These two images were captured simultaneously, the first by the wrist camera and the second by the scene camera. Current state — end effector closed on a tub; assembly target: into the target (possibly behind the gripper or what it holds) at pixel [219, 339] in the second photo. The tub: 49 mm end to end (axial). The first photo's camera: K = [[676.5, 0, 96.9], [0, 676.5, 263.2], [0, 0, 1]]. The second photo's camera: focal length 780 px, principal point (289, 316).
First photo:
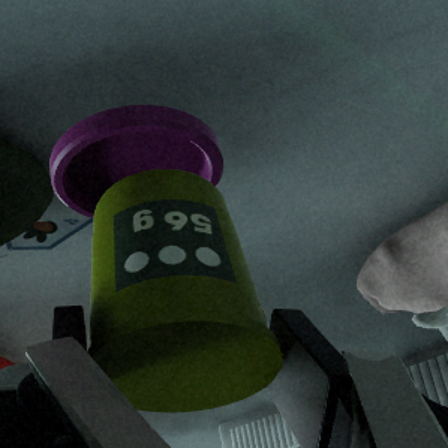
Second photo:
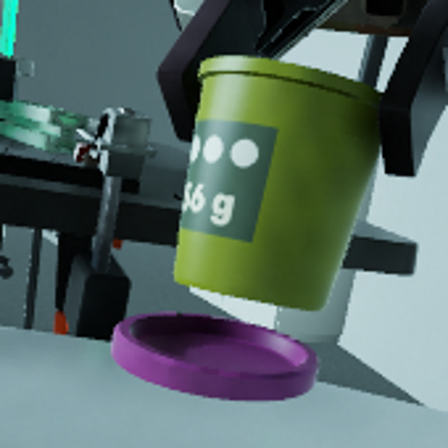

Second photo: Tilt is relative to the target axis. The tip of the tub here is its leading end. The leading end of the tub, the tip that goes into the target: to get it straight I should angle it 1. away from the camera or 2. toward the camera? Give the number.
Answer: 1
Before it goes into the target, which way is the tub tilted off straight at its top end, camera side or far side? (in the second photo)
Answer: Far side
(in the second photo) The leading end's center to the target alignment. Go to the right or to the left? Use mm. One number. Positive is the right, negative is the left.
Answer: -5.2
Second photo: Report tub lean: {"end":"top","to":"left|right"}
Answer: {"end":"top","to":"right"}
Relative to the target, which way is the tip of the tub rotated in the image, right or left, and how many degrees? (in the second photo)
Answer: Left, 2 degrees
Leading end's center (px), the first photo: (159, 213)
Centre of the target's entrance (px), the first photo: (137, 179)
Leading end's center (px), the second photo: (249, 295)
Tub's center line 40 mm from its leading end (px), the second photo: (283, 128)
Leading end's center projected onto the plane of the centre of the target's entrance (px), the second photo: (240, 344)
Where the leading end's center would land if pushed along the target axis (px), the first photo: (155, 177)
